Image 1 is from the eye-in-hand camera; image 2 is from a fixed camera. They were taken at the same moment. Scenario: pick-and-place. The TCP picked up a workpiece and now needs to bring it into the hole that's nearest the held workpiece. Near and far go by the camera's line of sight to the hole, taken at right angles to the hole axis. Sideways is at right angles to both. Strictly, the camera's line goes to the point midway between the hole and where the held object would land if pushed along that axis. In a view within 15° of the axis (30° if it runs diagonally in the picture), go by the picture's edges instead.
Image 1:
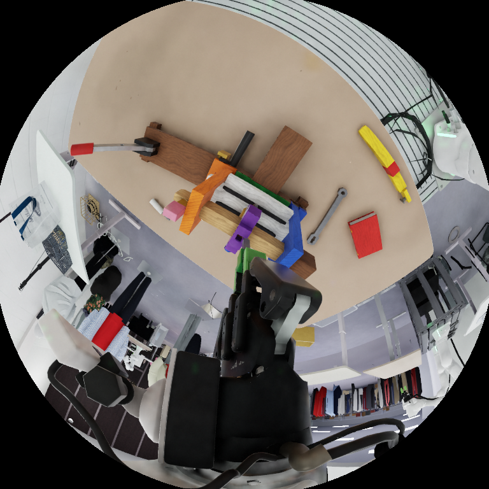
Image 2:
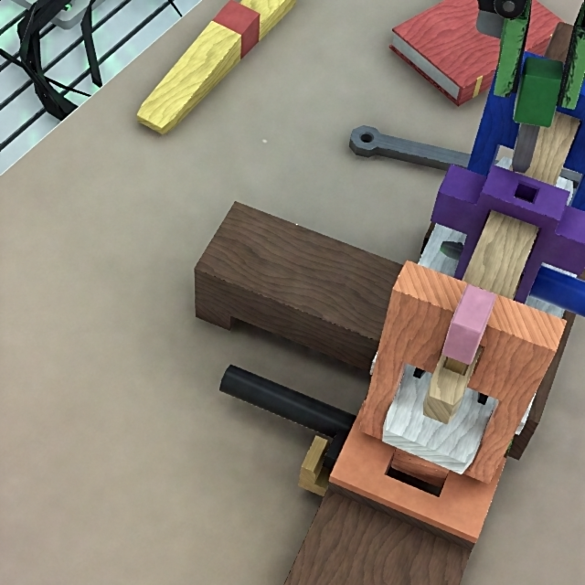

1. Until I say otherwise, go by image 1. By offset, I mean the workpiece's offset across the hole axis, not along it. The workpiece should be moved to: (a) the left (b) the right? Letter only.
a
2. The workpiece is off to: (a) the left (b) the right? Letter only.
b
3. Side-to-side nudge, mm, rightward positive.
-8.8 mm
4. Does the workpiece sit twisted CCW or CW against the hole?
It sits twisted 10.6° CCW.
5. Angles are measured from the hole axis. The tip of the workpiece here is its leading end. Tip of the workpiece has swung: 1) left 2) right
1
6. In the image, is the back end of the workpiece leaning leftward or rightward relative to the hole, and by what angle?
Rightward, 11.2°
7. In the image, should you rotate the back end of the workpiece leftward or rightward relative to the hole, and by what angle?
Leftward, 11.2°
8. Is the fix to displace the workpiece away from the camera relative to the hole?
Yes
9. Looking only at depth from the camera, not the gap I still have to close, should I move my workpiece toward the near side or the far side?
Toward the far side.
